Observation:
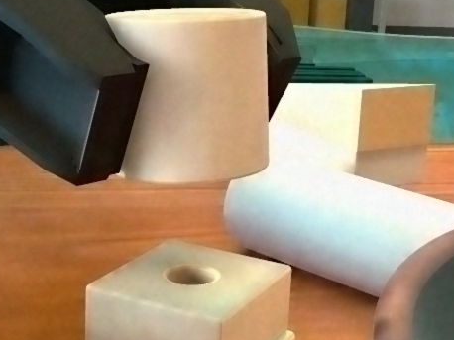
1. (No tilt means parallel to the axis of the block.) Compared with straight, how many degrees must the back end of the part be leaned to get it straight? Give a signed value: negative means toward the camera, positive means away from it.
-3°
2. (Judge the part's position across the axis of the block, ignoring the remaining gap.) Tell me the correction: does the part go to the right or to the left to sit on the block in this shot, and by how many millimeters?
To the right, 1.2 millimeters
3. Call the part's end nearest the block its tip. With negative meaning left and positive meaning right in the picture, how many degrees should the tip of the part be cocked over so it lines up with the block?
-4°
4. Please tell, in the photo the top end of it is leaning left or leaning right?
left
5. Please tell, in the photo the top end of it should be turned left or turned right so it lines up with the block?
right
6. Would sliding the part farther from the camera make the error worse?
Yes
